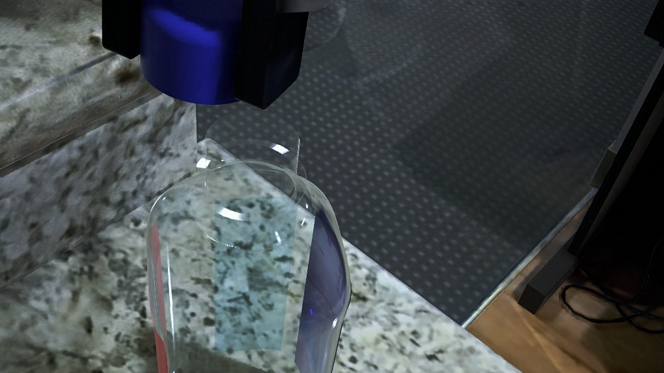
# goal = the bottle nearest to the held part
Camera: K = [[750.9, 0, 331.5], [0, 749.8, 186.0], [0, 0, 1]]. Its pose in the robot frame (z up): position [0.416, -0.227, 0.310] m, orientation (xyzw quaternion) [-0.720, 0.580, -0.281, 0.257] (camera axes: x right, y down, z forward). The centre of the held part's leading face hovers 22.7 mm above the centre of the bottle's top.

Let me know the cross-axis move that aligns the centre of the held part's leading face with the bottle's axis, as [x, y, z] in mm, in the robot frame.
[1.7, -12.3, 0.0]

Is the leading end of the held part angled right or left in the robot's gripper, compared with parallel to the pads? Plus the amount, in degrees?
2° left

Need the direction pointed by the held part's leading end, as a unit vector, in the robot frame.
[-0.07, 0.06, -1.00]

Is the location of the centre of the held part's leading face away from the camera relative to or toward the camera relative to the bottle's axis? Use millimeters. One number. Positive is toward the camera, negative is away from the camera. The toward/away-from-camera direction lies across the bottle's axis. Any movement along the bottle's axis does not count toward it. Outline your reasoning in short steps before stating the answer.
Leading end at (205, 67), bottle at (252, 140)
Gap along the axis ≈ 22.7 mm
Pushed straight on, it lands at (206, 135)
Its miss has a component of 3.8 px away from the camera
Scale that way ≈ 2.5 px/mm
Offset = 3.8 / 2.5 = 1.5 mm
So: -1.5

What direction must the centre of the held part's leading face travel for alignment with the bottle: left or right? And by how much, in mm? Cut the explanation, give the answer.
12.4 mm right

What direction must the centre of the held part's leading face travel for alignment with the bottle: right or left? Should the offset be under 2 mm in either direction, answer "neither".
Right

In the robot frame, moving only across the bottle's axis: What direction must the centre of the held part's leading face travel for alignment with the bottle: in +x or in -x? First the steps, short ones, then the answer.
Move right ≈ 12.4 mm, along [0.26, -0.97, 0.00]
Move away from the camera ≈ -1.5 mm, along [0.97, 0.26, 0.00]
x: 12.4 × 0.26 + -1.5 × 0.97 = 1.8 mm
So: +x

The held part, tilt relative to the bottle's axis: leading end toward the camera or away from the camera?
Toward

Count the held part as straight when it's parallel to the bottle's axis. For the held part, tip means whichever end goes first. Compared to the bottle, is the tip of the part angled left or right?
Left.

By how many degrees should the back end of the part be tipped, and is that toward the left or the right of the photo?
4°, toward the left.
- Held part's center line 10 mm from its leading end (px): (207, 32)
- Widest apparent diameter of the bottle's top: 94 px
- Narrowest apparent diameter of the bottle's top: 63 px
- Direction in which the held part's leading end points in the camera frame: [-0.17, 0.73, 0.66]
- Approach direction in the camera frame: [-0.11, 0.70, 0.71]
